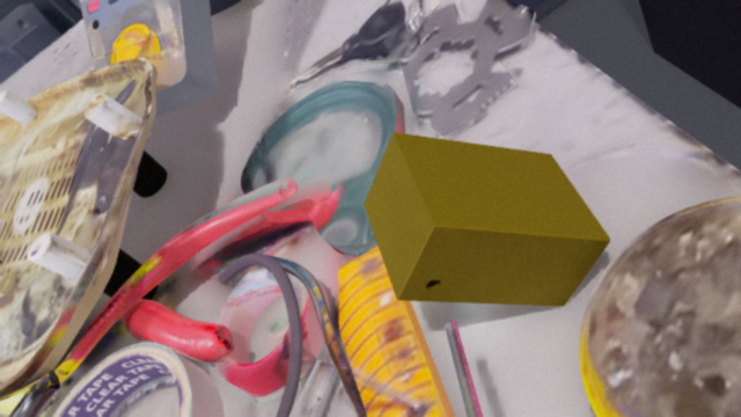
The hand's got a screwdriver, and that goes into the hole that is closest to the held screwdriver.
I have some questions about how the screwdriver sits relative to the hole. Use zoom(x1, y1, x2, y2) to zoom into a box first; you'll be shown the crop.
zoom(340, 170, 580, 410)
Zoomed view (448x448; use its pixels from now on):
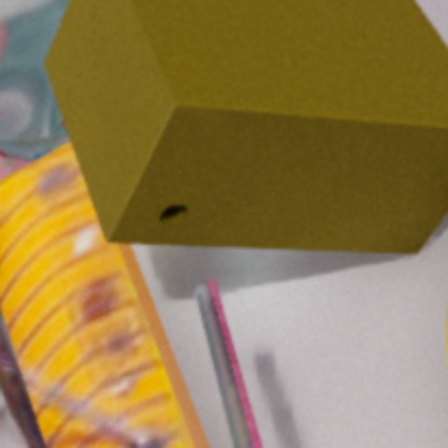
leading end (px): (205, 287)
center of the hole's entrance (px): (174, 214)
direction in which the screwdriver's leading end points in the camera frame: [-0.09, -0.47, 0.88]
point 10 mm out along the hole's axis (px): (191, 256)
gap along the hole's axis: 22.6 mm
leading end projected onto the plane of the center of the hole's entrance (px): (164, 187)

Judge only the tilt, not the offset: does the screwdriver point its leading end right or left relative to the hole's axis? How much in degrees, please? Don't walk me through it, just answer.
right, 3°

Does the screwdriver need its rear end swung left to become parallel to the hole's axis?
no

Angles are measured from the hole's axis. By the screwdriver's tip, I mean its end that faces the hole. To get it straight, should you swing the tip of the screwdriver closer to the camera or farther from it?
closer

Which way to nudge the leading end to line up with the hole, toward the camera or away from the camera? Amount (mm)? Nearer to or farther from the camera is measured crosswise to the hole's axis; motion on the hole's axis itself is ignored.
away, 8.1 mm
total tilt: 17°
